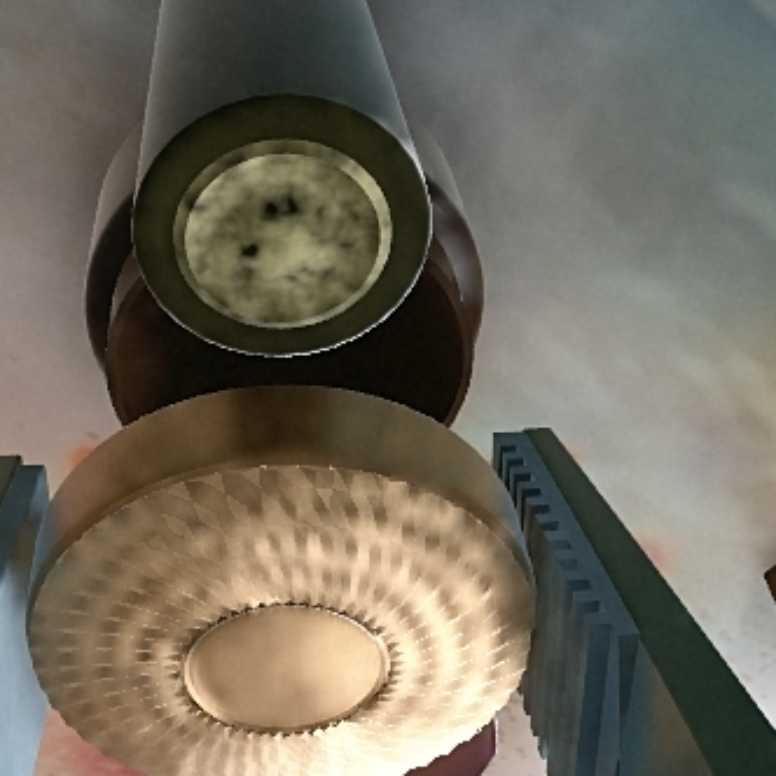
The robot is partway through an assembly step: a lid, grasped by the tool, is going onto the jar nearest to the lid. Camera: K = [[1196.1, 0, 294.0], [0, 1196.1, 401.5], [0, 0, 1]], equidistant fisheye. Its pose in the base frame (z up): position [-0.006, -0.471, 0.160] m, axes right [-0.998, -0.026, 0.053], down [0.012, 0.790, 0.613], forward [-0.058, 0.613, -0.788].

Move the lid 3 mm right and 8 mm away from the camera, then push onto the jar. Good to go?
No. That move goes the wrong way. Move the lid 3 mm right and 8 mm towards the camera. Then guide it straight on.
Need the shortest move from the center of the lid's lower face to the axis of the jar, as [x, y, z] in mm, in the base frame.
[-2.4, -8.3, 0.0]
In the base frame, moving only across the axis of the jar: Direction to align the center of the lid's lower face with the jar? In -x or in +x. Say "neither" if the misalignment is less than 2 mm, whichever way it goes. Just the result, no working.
-x
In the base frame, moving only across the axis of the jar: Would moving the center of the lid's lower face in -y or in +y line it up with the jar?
-y
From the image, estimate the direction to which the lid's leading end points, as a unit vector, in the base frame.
[0.00, 0.00, -1.00]
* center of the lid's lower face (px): [279, 577]
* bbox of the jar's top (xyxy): [105, 210, 473, 508]
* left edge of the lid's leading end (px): [39, 591]
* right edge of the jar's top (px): [475, 359]
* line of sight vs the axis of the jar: 37 deg
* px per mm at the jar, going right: 8.0
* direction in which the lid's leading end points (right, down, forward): [-0.05, -0.61, 0.79]
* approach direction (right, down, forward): [-0.05, -0.61, 0.79]
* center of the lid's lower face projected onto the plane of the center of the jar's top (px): [270, 424]
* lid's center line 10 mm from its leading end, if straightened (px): [283, 645]
